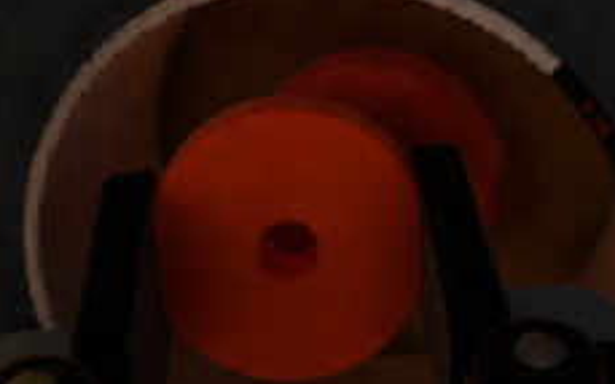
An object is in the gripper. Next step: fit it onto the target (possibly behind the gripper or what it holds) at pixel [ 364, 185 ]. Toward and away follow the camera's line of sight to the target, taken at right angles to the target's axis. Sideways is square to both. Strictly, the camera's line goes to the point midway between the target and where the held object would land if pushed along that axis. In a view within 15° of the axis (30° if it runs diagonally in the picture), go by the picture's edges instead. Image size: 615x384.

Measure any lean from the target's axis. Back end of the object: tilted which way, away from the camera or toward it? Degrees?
Toward the camera, 10.3°
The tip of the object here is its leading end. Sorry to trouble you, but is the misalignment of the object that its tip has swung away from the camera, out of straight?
Yes
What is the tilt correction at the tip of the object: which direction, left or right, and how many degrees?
Right, 8.3°
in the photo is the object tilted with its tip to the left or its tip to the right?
left
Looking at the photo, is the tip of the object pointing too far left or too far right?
It's pointing too far left.
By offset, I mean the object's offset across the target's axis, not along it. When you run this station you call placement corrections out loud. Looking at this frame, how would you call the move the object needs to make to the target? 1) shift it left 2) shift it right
2
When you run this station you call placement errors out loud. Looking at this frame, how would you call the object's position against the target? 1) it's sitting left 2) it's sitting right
1
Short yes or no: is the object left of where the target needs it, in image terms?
Yes
